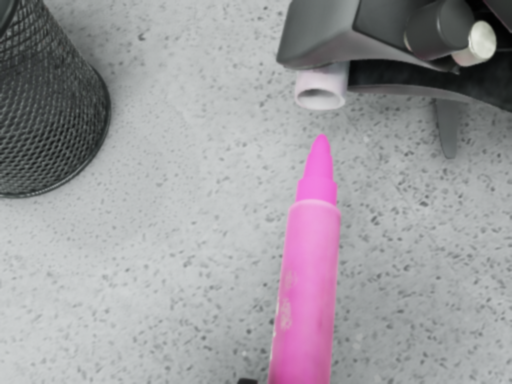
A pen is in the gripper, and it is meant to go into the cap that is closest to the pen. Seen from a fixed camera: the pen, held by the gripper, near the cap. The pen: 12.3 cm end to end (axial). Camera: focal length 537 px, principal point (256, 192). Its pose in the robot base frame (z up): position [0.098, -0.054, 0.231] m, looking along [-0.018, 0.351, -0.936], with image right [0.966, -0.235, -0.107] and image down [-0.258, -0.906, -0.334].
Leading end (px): (322, 134)
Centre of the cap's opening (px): (318, 99)
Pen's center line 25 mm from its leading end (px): (314, 210)
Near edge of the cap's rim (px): (319, 89)
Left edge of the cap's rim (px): (297, 97)
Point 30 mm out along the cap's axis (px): (306, 197)
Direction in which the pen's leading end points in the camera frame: [0.13, -0.90, 0.42]
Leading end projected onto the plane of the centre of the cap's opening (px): (324, 112)
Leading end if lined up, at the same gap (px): (315, 122)

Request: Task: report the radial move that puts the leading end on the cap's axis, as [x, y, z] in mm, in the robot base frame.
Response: [-1.8, 0.4, 8.1]

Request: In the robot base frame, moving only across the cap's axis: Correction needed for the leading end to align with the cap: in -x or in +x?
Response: -x

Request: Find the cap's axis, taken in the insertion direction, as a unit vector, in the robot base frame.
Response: [0.38, 0.93, 0.04]

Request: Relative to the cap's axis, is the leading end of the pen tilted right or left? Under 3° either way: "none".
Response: none

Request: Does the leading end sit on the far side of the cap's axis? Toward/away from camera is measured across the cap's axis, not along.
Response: Yes

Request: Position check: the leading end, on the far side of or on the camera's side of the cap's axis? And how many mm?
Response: 8.0 mm to the far side

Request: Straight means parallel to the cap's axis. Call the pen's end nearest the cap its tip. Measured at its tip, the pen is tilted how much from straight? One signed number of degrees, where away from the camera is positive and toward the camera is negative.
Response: +8.6°

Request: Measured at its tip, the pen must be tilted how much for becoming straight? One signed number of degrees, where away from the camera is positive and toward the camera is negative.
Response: -8.6°
